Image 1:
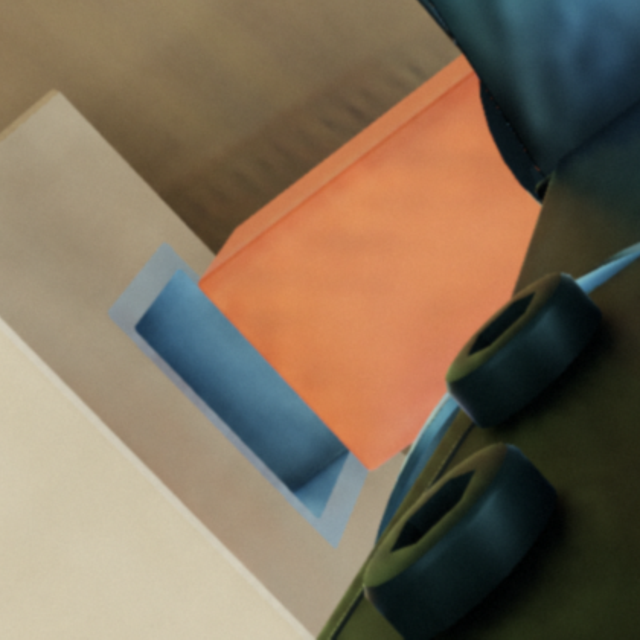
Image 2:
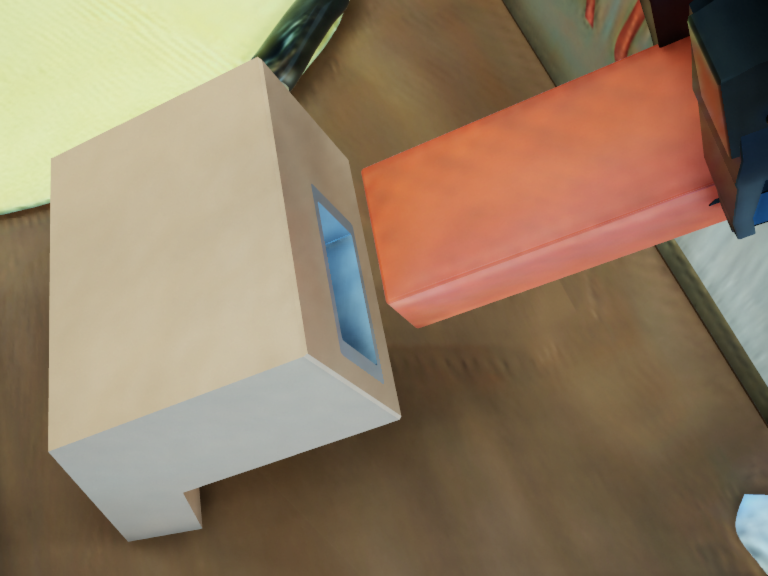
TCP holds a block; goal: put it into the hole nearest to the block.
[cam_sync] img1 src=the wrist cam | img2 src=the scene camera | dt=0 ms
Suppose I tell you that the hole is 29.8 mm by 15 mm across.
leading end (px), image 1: (299, 349)
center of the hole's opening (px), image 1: (247, 390)
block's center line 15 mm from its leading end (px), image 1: (401, 273)
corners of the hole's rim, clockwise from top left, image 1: (179, 267), (351, 447), (319, 520), (133, 328)
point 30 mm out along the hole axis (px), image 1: (443, 235)
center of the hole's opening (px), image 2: (347, 282)
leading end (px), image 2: (387, 249)
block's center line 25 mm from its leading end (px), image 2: (517, 198)
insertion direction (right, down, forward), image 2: [-0.90, 0.35, 0.28]
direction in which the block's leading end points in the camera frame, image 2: [-0.89, 0.33, 0.30]
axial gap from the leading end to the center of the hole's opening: 10.6 mm
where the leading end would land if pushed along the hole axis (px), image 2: (336, 269)
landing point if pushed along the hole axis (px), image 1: (230, 404)
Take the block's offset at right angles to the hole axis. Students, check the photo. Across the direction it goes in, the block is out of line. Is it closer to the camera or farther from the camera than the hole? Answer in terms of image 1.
Closer
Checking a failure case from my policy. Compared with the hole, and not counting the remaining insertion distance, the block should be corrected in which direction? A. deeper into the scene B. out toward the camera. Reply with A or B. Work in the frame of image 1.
A
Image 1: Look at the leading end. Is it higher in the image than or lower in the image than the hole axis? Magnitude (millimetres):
0.1 mm lower
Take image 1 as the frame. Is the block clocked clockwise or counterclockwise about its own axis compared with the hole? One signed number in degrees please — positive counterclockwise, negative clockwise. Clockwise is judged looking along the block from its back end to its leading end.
0.7
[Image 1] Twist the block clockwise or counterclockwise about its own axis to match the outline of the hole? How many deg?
0.7° clockwise
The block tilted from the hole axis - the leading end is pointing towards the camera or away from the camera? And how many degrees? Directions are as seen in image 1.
0.6° away
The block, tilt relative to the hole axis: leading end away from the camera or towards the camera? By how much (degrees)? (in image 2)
1.5° away
